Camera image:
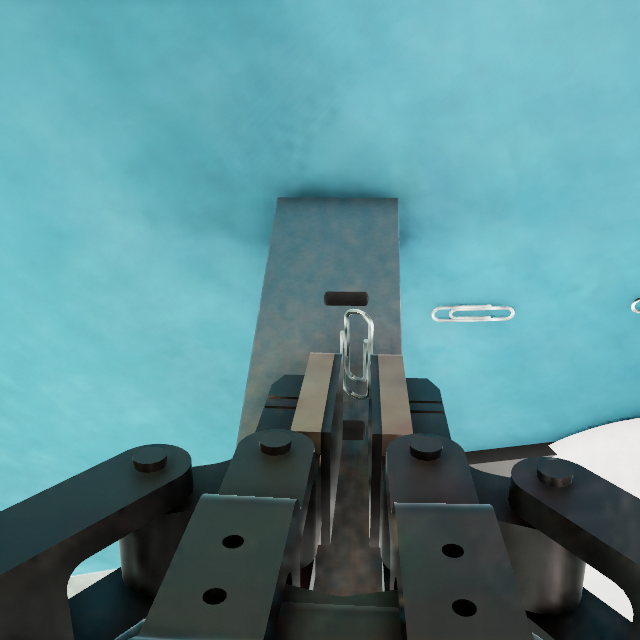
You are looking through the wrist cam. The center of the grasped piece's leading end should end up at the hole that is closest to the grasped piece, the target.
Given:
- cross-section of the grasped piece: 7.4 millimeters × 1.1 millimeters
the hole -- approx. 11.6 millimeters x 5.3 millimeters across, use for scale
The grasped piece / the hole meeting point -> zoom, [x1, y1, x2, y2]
[270, 300, 470, 500]
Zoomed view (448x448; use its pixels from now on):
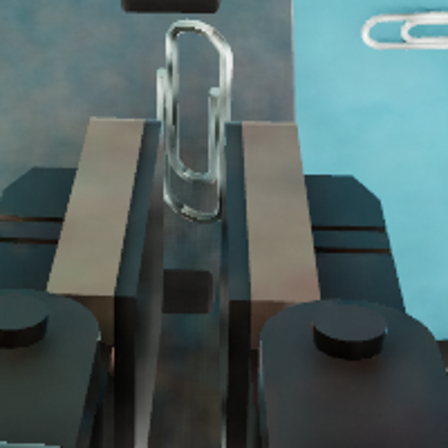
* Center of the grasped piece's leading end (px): (193, 218)
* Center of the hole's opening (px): (155, 290)
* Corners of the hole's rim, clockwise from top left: (98, 267), (215, 270), (214, 314), (95, 311)
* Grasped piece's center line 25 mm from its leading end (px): (193, 45)
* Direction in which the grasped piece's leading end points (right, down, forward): [0.03, 0.70, 0.72]
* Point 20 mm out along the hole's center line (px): (151, 159)
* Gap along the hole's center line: 2.2 mm
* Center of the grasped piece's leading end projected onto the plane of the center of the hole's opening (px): (193, 232)
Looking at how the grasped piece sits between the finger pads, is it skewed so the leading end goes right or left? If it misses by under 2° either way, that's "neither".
neither
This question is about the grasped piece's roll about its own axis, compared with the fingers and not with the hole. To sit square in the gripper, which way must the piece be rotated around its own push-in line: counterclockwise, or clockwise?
It must be rotated counterclockwise, by 24 degrees.
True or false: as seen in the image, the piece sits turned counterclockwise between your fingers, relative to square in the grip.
False
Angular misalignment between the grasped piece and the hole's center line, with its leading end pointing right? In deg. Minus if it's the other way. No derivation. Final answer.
0
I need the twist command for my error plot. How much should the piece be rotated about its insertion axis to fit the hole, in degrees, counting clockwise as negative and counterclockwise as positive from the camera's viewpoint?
24°
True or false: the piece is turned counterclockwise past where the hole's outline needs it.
False
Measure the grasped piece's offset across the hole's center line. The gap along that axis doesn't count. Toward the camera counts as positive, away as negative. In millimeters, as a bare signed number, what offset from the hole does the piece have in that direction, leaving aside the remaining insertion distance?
-7.2
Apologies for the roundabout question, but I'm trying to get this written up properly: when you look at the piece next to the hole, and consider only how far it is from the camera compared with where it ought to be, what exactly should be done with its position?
Move it closer to the camera
